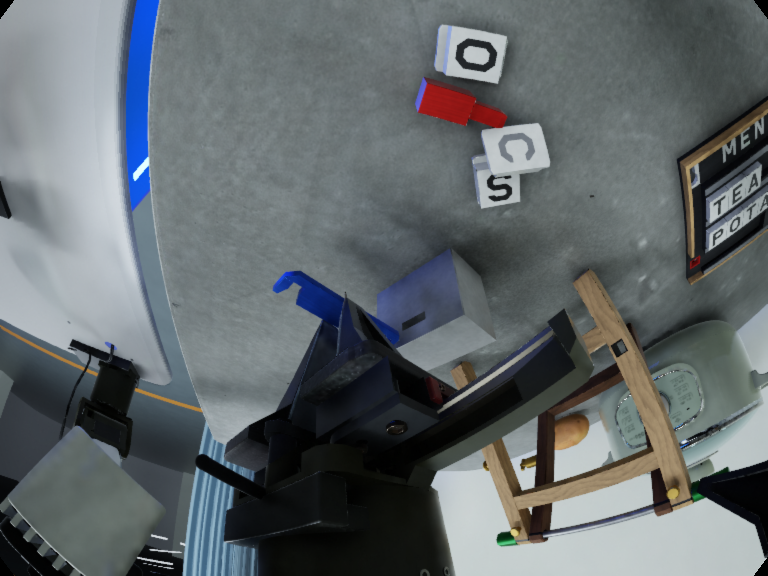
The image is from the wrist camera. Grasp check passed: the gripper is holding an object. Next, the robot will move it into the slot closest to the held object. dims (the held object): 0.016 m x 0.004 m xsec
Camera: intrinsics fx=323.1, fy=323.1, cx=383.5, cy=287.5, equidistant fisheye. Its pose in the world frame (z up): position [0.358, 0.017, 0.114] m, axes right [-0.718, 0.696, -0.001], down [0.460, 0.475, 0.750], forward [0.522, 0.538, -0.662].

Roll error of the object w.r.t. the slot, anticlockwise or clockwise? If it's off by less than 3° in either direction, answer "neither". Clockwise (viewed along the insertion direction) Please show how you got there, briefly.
Across its leading end, its midline runs from (384, 348) to (400, 337)
Matched to the slot, that would run from (384, 346) to (400, 338)
So it's rolled about 12° anticlockwise
Answer: anticlockwise
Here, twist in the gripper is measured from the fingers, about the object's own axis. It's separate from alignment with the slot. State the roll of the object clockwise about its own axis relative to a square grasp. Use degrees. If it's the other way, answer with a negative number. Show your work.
Across its leading end, its midline runs from (384, 348) to (400, 337)
Square in the fingers, that would run from (384, 349) to (400, 336)
So it's rolled about 2° clockwise
Answer: 2
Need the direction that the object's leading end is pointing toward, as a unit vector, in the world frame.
[0.01, 1.00, 0.00]
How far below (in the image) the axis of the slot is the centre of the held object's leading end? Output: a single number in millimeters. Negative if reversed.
17.3
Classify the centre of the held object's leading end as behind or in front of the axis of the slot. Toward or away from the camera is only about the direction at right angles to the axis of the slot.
behind
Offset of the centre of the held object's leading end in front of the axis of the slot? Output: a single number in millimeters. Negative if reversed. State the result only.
-3.3
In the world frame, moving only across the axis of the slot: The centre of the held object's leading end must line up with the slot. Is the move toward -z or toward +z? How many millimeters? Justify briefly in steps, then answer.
Move toward the bottom of the picture ≈ -17.3 mm, along [0.72, 0.00, 0.70]
Move away from the viewer ≈ -3.3 mm, along [0.70, 0.00, -0.72]
z: -17.3 × 0.7 + -3.3 × -0.72 = -9.7 mm
Answer: -z, 9.7 mm
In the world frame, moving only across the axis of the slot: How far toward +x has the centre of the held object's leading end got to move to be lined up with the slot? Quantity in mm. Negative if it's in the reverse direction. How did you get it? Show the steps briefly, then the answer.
Move toward the bottom of the picture ≈ -17.3 mm, along [0.72, 0.00, 0.70]
Move away from the viewer ≈ -3.3 mm, along [0.70, 0.00, -0.72]
x: -17.3 × 0.72 + -3.3 × 0.7 = -14.8 mm
Answer: -14.8
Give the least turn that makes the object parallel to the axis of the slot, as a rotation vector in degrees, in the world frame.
[0, 0, 1]
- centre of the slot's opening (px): (413, 321)
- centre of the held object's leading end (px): (392, 342)
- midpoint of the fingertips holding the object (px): (342, 315)
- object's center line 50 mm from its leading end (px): (325, 304)
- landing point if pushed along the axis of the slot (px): (395, 344)
